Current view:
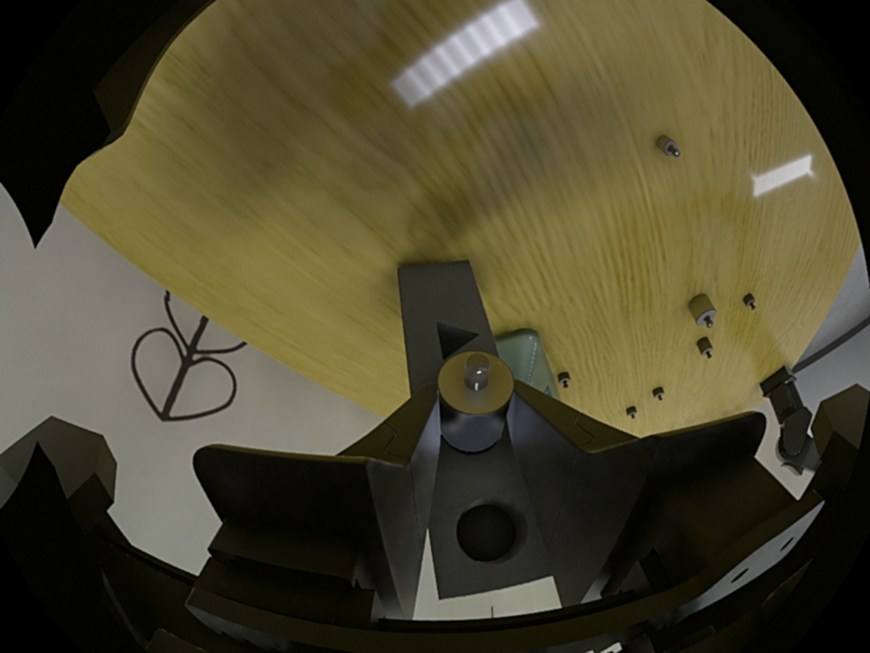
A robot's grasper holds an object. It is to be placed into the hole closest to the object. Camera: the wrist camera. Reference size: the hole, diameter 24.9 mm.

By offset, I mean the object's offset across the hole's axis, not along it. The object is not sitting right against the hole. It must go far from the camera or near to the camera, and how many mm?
Far from the camera, by 2 mm.

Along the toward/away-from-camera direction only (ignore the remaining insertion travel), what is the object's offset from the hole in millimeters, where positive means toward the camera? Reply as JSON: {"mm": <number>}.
{"mm": 2}

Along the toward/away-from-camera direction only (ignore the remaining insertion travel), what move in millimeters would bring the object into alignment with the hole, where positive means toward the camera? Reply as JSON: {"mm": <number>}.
{"mm": -2}

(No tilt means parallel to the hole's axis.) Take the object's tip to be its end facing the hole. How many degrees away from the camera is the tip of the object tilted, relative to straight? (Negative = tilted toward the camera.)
-5°

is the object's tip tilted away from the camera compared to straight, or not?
no

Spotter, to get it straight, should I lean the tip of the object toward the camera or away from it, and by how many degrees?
Away from the camera, 5°
